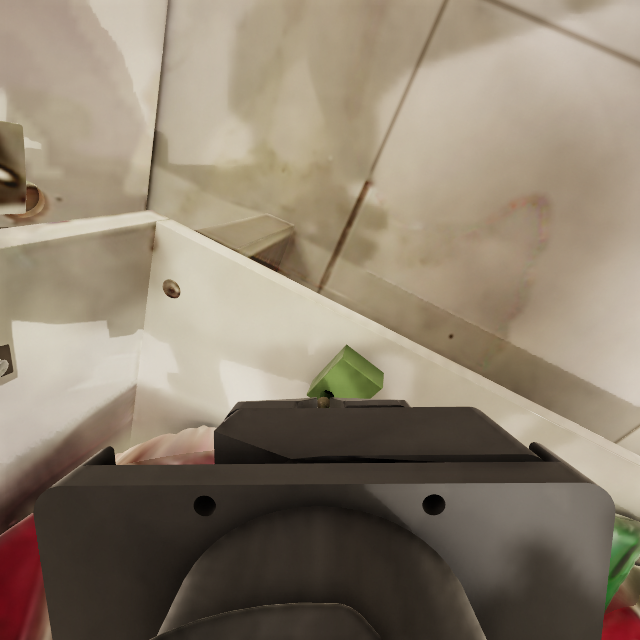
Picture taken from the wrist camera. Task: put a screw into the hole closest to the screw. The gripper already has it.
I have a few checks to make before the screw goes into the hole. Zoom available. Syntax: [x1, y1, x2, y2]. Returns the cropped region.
[280, 360, 380, 460]
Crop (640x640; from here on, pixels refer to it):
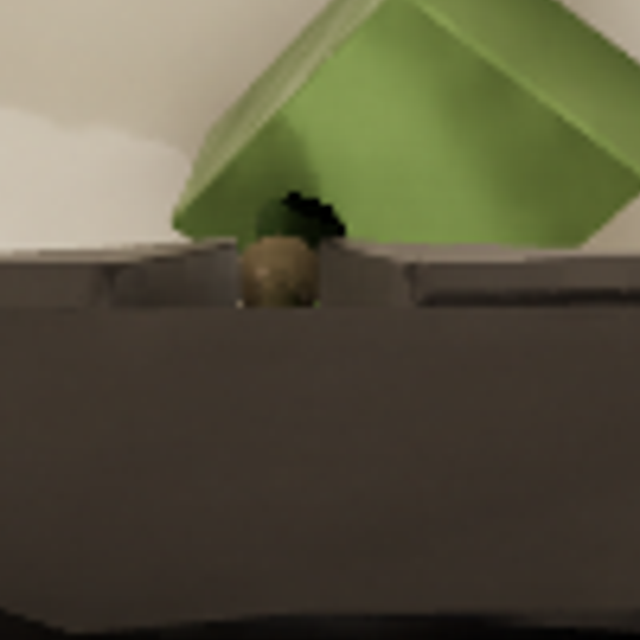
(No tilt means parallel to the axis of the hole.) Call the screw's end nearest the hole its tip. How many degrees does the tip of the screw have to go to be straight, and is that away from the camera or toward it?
17.8°, toward the camera
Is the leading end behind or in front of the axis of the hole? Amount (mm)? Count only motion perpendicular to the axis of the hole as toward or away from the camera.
0 mm
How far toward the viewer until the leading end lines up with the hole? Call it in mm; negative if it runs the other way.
0
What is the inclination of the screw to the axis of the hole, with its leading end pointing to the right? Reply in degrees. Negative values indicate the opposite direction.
-8.4
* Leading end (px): (279, 276)
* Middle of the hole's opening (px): (300, 233)
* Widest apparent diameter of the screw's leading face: 89 px
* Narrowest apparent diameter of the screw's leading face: 83 px
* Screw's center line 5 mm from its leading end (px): (279, 303)
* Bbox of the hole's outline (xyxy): [253, 194, 348, 272]
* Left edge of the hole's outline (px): (255, 217)
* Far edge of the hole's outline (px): (289, 269)
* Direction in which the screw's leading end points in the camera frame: [0.01, -0.17, 0.99]
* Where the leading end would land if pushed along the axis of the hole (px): (294, 231)
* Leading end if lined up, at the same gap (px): (286, 278)
